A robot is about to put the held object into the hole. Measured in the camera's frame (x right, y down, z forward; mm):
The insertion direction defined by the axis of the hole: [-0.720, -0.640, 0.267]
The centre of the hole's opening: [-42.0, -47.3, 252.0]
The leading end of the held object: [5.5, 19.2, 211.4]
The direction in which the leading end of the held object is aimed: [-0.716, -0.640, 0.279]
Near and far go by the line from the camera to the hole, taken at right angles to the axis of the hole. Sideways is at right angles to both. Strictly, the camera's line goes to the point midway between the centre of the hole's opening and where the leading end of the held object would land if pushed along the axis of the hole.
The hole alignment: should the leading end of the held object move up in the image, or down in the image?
Up
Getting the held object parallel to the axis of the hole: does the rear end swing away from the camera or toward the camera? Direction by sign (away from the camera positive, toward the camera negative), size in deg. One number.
1
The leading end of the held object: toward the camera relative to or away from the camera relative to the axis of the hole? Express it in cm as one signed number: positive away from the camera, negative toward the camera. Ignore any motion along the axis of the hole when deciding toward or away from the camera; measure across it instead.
-1.8
